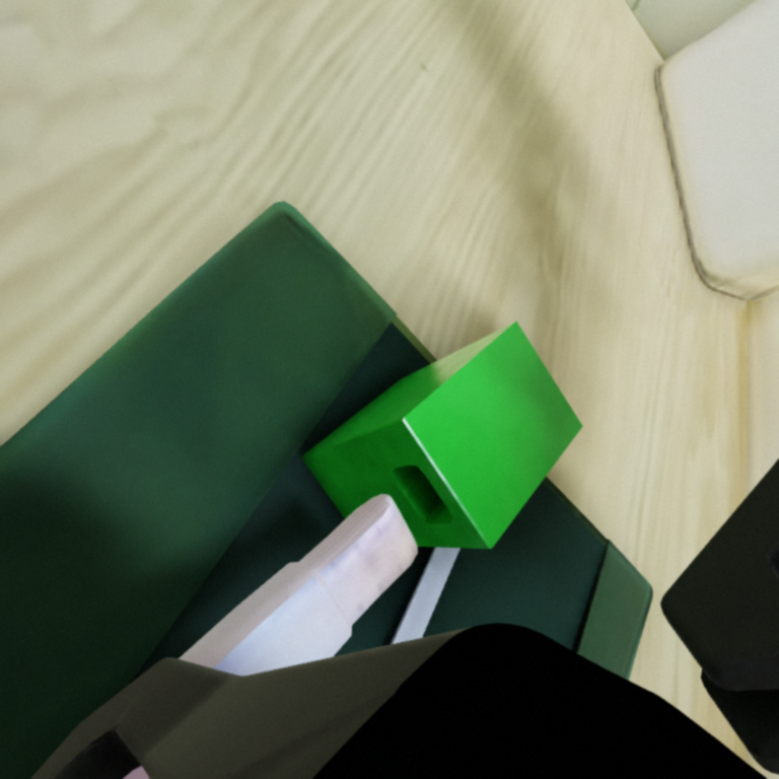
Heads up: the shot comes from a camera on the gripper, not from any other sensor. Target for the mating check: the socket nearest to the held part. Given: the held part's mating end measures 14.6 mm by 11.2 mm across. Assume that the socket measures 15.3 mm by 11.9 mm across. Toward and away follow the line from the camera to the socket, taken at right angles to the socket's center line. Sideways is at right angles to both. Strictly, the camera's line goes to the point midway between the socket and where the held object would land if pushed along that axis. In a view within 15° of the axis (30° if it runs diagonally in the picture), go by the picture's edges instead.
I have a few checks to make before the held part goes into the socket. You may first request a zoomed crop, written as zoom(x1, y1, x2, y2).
zoom(190, 389, 580, 779)
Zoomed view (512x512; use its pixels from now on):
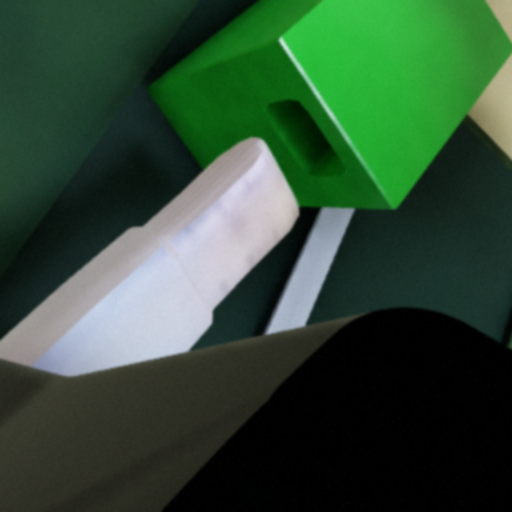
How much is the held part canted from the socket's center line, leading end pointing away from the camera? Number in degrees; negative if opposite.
-1
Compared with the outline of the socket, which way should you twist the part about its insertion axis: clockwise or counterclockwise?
Twist it counterclockwise.
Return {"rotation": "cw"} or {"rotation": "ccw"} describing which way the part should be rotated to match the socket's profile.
{"rotation": "ccw"}
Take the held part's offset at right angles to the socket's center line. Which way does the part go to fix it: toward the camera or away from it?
Away from the camera, 2 mm.
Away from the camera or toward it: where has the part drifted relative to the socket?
Toward it
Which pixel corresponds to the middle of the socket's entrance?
x=303, y=139
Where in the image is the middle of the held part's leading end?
x=274, y=171
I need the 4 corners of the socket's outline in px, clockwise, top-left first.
x=258, y=105, x=298, y=97, x=351, y=175, x=307, y=177
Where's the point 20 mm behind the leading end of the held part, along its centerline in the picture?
x=176, y=267
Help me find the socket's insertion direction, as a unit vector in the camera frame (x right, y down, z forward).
[0.65, -0.50, 0.57]
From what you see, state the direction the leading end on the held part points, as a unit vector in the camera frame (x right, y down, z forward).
[0.68, -0.49, 0.55]
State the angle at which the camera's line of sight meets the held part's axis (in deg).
66°
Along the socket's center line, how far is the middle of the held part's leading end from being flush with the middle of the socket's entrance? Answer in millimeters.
9 mm
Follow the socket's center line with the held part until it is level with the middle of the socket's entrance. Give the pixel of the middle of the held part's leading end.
x=308, y=135
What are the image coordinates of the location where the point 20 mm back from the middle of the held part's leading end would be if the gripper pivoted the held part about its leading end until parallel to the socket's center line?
x=180, y=270
